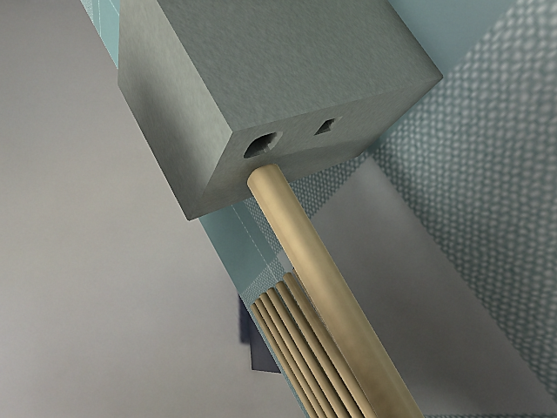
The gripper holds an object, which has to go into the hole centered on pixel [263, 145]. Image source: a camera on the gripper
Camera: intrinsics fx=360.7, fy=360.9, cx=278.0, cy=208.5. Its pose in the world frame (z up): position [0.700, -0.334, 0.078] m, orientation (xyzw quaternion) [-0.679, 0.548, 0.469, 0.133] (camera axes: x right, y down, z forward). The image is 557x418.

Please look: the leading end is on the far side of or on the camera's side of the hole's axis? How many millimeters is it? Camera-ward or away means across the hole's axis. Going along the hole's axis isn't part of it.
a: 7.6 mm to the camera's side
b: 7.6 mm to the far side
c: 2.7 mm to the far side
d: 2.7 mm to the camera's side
b
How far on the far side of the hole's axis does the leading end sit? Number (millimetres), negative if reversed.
+7.6
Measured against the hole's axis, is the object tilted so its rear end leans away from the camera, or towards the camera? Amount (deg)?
1° towards
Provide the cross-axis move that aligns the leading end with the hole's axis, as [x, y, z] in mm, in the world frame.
[5.8, -5.2, 2.0]
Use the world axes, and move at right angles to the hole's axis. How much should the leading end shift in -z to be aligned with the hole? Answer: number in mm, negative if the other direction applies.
-2.0
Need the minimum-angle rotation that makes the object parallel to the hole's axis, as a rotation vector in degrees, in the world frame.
[0, 0, 0]
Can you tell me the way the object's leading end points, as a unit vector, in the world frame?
[0.66, 0.75, -0.01]
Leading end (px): (260, 172)
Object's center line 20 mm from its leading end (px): (315, 268)
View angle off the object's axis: 72°
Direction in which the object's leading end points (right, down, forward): [-0.48, -0.85, 0.20]
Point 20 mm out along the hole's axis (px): (325, 251)
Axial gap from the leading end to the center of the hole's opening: 1.4 mm
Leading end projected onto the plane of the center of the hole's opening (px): (257, 165)
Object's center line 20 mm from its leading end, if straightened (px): (316, 268)
